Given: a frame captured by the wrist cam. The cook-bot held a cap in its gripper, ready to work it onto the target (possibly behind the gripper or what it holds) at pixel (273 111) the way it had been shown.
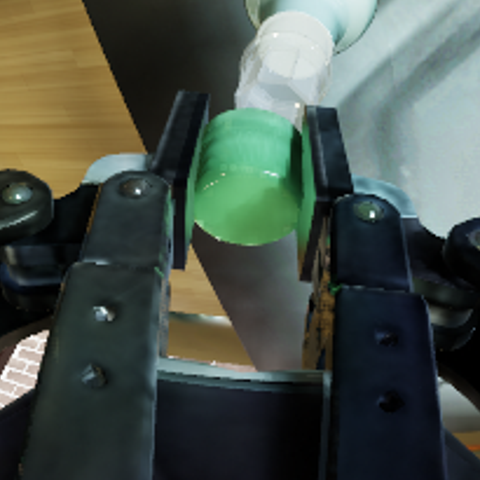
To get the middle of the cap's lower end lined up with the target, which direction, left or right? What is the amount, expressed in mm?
2.4 mm right

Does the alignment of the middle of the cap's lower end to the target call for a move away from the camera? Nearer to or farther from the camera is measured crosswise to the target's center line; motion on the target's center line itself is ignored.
No

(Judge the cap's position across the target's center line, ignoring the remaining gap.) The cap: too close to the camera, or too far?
Too far

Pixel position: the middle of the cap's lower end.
(250, 149)

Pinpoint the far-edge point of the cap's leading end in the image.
(239, 185)

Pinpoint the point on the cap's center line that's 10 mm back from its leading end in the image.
(248, 179)

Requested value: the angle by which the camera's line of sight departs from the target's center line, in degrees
39

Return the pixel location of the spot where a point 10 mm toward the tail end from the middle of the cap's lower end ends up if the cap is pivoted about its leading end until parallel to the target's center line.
(240, 178)

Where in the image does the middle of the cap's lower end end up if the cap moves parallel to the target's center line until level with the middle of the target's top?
(261, 118)
